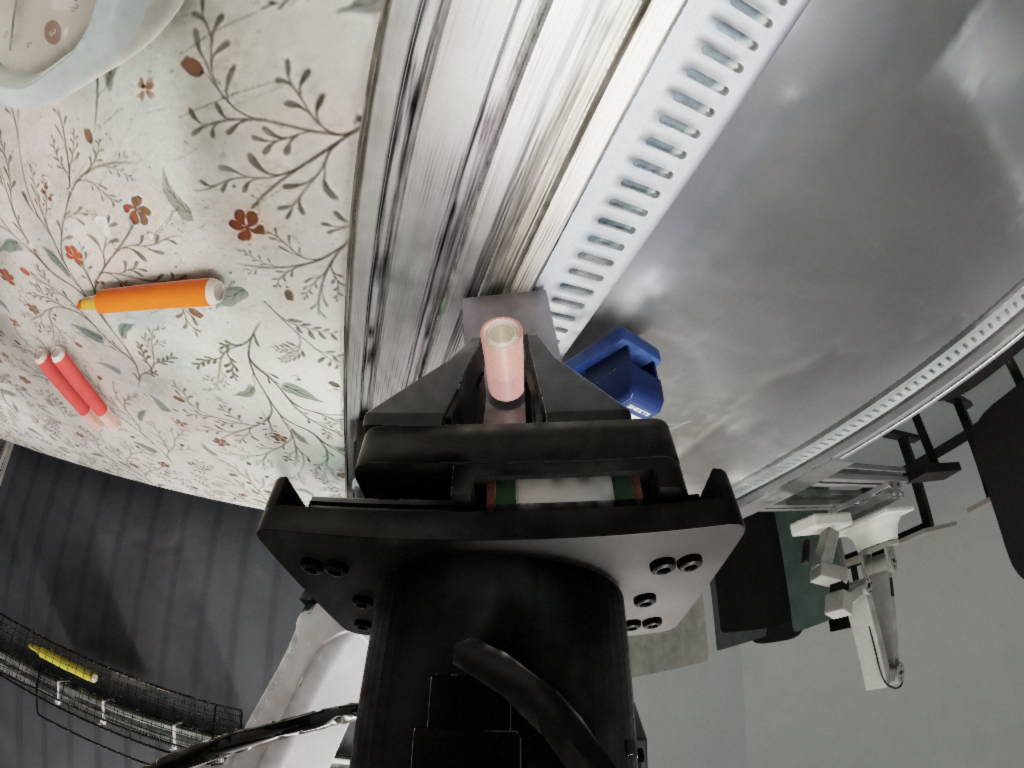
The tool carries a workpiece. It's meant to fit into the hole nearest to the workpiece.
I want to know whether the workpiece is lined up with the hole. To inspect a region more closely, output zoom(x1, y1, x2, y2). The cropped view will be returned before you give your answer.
zoom(460, 330, 570, 440)
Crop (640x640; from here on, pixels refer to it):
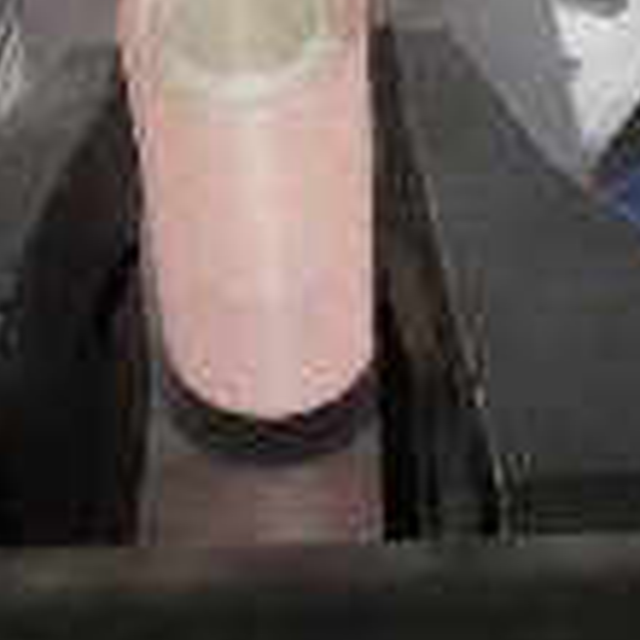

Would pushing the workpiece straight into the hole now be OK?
Yes. It's lined up and straight, so slide it straight in.

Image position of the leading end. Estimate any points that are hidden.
(271, 325)

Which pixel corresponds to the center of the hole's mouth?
(271, 364)

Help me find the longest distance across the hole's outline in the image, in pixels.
238 px

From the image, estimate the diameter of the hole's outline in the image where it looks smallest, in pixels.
203 px

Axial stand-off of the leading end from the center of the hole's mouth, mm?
4.9 mm

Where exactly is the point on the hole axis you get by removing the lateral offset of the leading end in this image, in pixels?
(269, 327)

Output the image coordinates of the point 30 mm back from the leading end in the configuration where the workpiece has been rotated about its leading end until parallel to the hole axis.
(255, 63)

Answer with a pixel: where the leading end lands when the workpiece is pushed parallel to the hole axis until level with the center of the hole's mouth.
(273, 361)
